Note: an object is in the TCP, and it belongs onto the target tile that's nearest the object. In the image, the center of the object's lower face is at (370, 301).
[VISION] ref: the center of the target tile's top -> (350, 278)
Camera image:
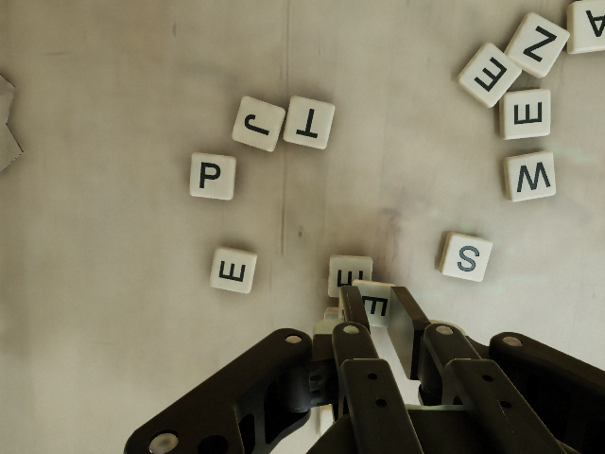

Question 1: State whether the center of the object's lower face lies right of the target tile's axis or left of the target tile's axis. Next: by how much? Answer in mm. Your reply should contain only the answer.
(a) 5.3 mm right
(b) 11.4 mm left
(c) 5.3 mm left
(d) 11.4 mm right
a
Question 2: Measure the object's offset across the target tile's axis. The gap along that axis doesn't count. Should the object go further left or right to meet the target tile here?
left
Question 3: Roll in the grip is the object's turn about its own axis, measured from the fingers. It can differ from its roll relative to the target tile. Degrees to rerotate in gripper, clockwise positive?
-6°
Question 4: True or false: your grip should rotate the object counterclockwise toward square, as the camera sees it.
True
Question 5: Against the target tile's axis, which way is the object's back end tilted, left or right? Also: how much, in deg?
Right, 1 degree
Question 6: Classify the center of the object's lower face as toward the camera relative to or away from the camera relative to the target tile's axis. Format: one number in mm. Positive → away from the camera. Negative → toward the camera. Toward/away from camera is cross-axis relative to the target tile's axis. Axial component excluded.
11.4
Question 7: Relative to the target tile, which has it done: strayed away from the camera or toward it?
away
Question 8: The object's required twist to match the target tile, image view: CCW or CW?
CCW
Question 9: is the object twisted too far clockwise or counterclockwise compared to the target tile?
clockwise
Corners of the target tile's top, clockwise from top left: (330, 256), (373, 258), (370, 300), (327, 297)
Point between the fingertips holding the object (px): (371, 306)
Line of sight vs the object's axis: 24 degrees
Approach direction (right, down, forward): [0.04, -0.16, 0.99]
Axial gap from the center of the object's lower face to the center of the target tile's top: 4.7 mm
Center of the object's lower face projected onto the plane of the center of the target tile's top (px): (369, 298)
